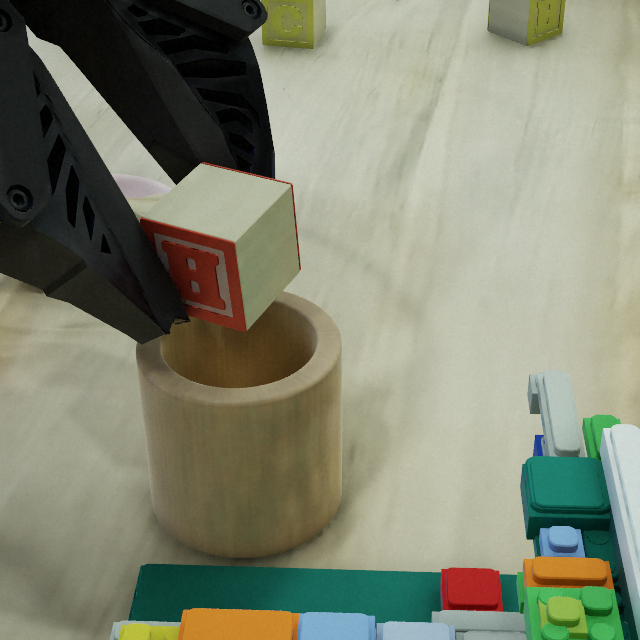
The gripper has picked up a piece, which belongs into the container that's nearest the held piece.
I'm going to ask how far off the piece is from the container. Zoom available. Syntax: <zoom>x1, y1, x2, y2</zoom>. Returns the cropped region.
<zoom>100, 150, 380, 430</zoom>
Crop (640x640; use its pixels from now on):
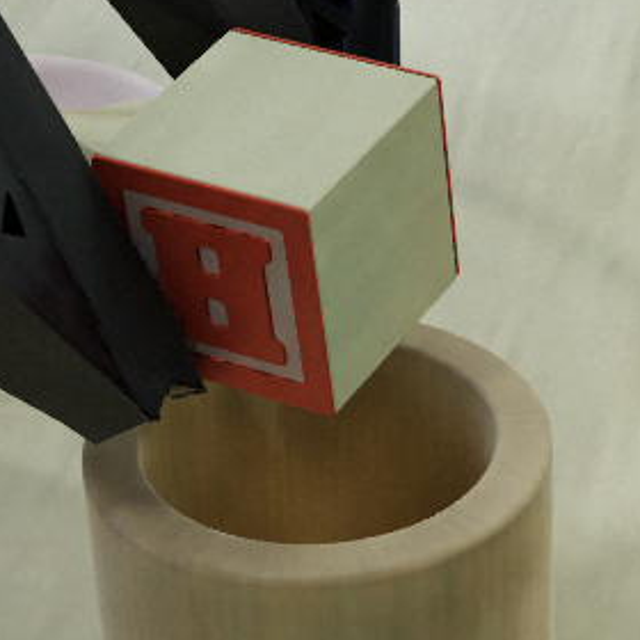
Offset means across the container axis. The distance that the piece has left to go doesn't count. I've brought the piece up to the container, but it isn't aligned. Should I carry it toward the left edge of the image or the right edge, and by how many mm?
The right edge, 1.9 mm
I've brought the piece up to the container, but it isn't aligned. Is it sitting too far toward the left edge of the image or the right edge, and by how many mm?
The left edge, 1.9 mm
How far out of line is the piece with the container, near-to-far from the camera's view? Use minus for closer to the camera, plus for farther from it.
+1.2 mm
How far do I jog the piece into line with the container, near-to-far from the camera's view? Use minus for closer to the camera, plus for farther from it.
-1.2 mm
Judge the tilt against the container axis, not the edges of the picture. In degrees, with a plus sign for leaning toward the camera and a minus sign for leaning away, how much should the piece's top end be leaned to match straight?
-4°
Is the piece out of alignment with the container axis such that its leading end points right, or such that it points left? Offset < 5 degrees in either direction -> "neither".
neither
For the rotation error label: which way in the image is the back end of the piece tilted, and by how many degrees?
Left, 4°
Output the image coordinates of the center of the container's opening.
[317, 434]
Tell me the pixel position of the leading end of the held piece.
[295, 316]
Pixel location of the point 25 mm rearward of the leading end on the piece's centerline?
[271, 143]
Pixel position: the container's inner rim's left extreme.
[136, 444]
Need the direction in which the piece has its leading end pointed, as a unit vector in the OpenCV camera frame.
[0.07, 0.78, 0.62]
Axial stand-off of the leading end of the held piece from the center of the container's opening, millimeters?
16.7 mm
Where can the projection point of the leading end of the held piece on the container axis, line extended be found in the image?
[311, 320]
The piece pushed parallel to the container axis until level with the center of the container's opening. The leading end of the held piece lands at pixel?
[302, 429]
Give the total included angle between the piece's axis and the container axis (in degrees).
6 degrees
